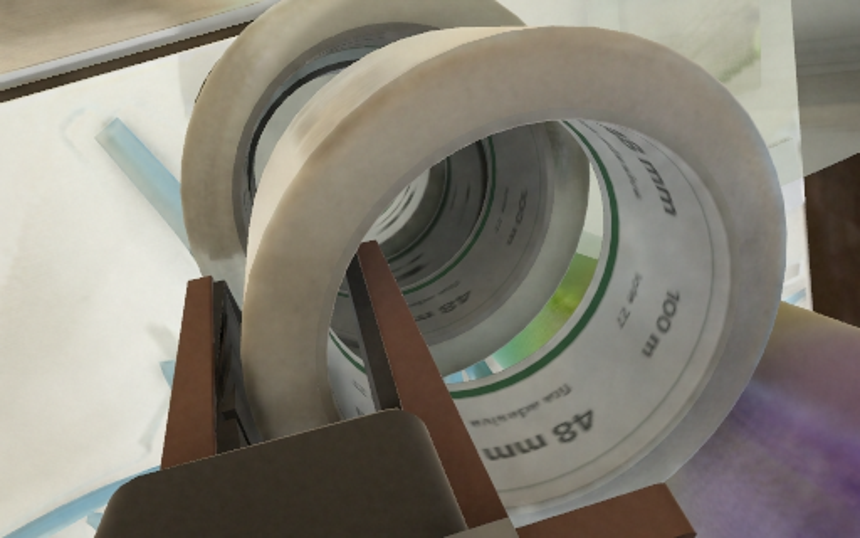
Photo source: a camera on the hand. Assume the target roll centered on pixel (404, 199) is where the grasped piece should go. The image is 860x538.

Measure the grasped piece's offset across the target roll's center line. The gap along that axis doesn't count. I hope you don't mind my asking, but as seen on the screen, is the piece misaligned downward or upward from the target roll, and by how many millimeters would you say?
Downward, 12 mm

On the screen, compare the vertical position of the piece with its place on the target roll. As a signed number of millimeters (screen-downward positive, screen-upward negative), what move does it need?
-12 mm

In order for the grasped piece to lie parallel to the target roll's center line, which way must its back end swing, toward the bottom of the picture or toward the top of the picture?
Up
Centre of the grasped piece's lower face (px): [465, 251]
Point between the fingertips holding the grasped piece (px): [298, 310]
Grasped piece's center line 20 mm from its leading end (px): [492, 282]
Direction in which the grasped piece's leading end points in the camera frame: [-0.25, -0.37, 0.89]
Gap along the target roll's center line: 10 mm
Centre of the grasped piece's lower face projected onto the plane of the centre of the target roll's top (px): [453, 242]
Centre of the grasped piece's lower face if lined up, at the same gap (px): [414, 206]
